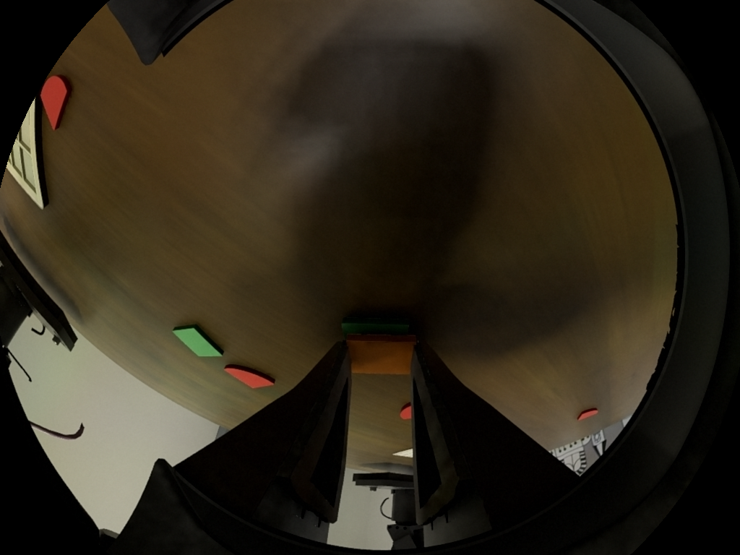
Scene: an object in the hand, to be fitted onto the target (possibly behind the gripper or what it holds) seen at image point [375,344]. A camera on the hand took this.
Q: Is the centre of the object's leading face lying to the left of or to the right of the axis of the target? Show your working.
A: Leading end at (381, 352), target at (375, 344)
Gap along the axis ≈ 3.2 mm
Pushed straight on, it lands at (381, 345)
Its miss has a component of 6.1 px to the right
Scale that way ≈ 2.51 px/mm
Offset = 6.1 / 2.51 = 2.4 mm
Answer: right

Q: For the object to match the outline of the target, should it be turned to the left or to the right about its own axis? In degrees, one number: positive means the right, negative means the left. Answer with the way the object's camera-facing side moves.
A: -1

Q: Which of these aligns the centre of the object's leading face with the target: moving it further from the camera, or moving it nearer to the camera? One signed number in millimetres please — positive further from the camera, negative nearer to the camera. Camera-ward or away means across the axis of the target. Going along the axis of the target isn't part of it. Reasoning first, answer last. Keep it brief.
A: Leading end at (381, 352), target at (375, 344)
Gap along the axis ≈ 3.2 mm
Pushed straight on, it lands at (381, 345)
Its miss has a component of 1.2 px further from the camera
Scale that way ≈ 1.4 px/mm
Offset = 1.2 / 1.4 = 0.9 mm
Answer: -0.9

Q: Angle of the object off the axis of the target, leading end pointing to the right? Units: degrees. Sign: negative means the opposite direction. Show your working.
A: Leading end at (381, 352)
10 mm back along its center line: (380, 375)
If it were straight, that would be at (379, 374)
The difference has a component of 0.7 px to the right
At about 2.7 px/mm, that's 0.7 / 2.7 = 0.3 mm
Its back end leans asin(0.3 / 10) = 2° that way, so its leading end points to the left
Answer: -2

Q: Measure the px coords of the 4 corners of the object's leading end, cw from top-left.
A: (346, 333), (415, 334), (409, 367), (352, 366)

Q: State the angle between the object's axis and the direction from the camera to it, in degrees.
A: 59°

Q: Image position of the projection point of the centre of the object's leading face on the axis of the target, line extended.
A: (375, 350)
